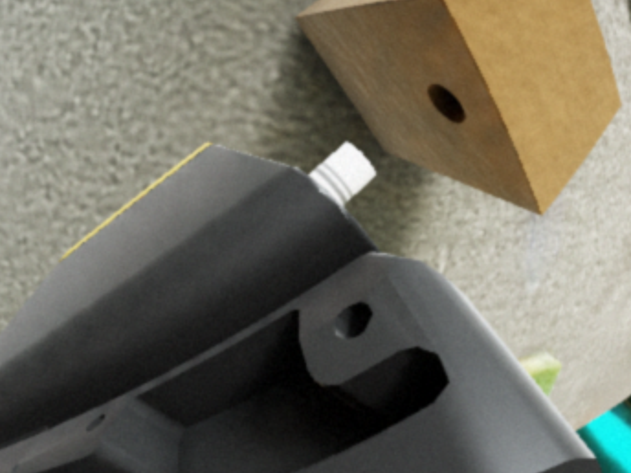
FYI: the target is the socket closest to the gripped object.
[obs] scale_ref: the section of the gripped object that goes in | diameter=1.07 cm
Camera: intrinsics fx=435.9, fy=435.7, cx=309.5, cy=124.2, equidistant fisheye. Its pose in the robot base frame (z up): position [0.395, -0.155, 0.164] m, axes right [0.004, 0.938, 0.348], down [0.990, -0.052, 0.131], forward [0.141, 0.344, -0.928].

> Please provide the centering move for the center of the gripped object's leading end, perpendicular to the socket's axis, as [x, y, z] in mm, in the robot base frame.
[5.4, 4.0, -2.7]
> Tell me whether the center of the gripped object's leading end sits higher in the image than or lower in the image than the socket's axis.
higher
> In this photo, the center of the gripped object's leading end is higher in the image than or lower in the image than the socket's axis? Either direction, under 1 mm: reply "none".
higher
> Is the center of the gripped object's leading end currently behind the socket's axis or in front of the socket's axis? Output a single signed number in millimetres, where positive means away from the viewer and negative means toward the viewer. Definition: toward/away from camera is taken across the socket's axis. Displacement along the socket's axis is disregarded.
-5.5
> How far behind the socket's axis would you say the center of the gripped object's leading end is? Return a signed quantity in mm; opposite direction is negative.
-5.5
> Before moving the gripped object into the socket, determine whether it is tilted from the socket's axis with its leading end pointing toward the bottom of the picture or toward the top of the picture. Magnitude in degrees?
0°
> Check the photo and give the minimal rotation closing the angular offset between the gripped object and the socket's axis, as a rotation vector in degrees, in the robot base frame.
[0, 0, 0]
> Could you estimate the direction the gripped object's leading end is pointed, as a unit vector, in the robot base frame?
[-0.60, 0.80, 0.00]
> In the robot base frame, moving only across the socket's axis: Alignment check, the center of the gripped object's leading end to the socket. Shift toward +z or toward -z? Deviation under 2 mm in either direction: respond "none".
-z
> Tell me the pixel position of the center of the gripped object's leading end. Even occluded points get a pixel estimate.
(360, 159)
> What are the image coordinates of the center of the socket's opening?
(446, 103)
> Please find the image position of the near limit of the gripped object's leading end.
(363, 155)
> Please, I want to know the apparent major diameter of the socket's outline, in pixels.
50 px
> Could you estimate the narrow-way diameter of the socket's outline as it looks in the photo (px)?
22 px
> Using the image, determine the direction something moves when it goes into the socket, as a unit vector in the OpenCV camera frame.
[0.75, -0.64, 0.19]
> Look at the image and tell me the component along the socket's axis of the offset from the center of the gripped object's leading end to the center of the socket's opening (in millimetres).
29.5 mm
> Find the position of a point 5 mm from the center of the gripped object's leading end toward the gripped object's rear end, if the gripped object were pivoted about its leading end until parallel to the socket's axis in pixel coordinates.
(344, 173)
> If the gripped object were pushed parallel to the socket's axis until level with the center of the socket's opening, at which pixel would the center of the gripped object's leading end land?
(440, 84)
